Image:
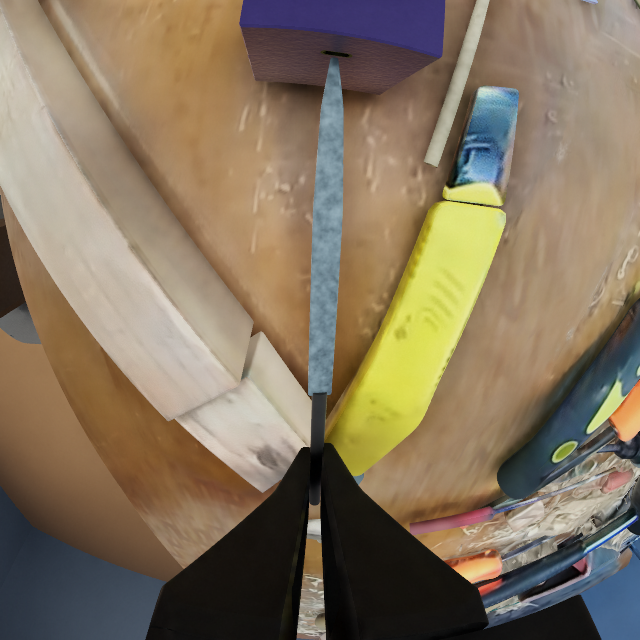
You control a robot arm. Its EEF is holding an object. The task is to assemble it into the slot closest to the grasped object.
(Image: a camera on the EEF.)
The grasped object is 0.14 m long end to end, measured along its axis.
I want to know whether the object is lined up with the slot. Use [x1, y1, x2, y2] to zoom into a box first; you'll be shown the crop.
[280, 30, 440, 190]
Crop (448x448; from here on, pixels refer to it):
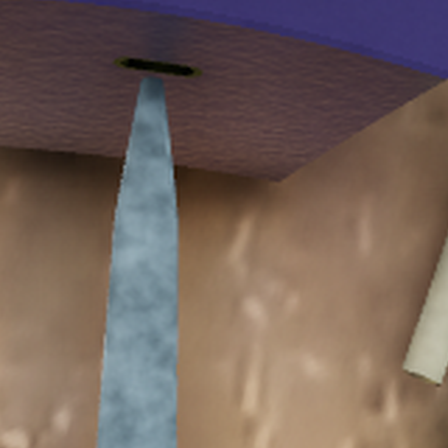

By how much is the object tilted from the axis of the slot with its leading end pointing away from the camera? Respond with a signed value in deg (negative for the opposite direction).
0

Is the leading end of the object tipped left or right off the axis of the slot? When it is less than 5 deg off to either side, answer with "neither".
neither

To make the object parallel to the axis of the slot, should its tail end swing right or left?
left

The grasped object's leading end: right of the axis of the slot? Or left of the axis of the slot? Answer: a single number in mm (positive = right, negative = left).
-0.3
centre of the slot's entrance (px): (158, 67)
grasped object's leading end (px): (152, 80)
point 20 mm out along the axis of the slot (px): (132, 301)
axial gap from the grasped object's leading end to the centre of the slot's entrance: 1.1 mm
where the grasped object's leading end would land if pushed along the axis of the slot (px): (153, 68)
